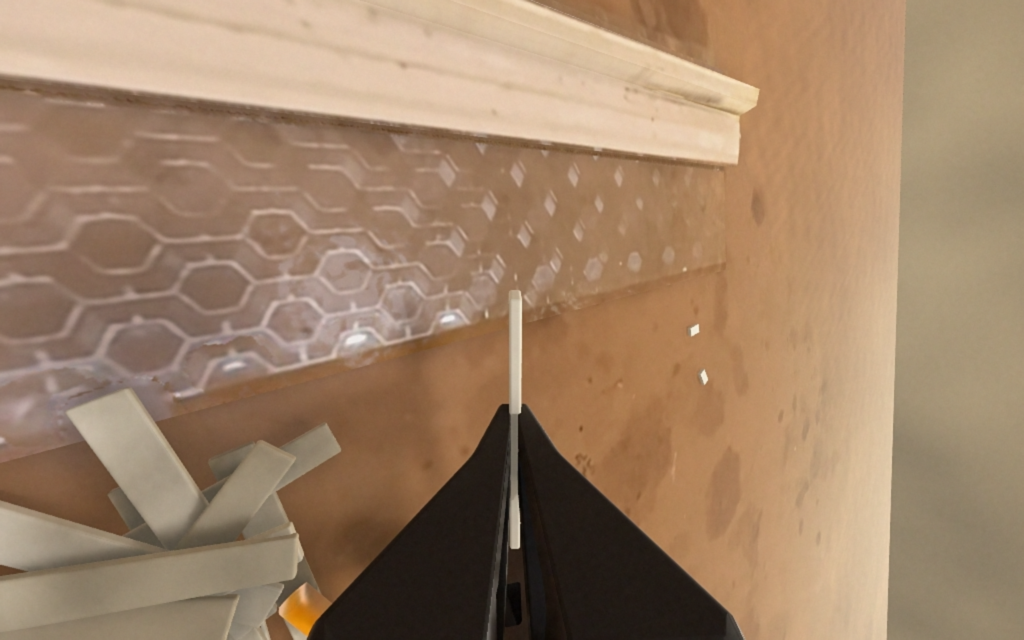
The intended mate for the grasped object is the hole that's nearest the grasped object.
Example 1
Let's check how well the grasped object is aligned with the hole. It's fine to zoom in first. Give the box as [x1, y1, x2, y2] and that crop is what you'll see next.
[390, 400, 630, 640]
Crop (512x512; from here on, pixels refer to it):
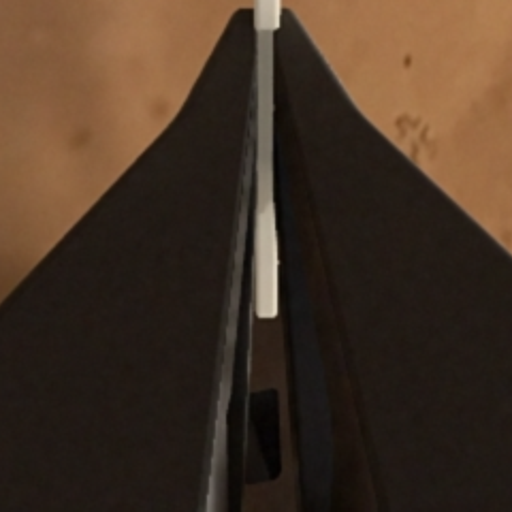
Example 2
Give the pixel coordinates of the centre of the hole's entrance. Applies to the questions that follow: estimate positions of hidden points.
[261, 433]
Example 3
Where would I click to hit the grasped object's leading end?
[265, 286]
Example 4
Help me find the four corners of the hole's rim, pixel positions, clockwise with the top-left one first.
[244, 394], [278, 386], [281, 478], [243, 486]
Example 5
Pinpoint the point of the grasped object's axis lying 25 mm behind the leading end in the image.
[266, 162]
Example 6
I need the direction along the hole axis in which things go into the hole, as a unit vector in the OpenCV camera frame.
[0.25, 0.94, 0.22]
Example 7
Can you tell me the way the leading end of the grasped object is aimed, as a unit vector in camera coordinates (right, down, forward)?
[0.00, 0.95, 0.31]
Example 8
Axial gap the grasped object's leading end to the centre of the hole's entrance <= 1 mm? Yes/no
No
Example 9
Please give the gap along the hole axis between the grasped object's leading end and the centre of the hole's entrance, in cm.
1.81
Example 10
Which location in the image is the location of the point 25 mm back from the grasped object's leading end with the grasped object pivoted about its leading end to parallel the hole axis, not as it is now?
[226, 157]
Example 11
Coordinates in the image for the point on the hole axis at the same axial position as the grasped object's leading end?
[232, 343]
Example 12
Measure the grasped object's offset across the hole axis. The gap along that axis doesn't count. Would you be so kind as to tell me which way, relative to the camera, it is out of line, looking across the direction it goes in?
Away from the camera
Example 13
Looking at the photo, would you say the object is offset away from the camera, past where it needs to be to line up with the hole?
Yes
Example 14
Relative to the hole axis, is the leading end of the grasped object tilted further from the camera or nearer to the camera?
Further
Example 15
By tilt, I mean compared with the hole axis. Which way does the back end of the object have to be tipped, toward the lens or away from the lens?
Away from the lens
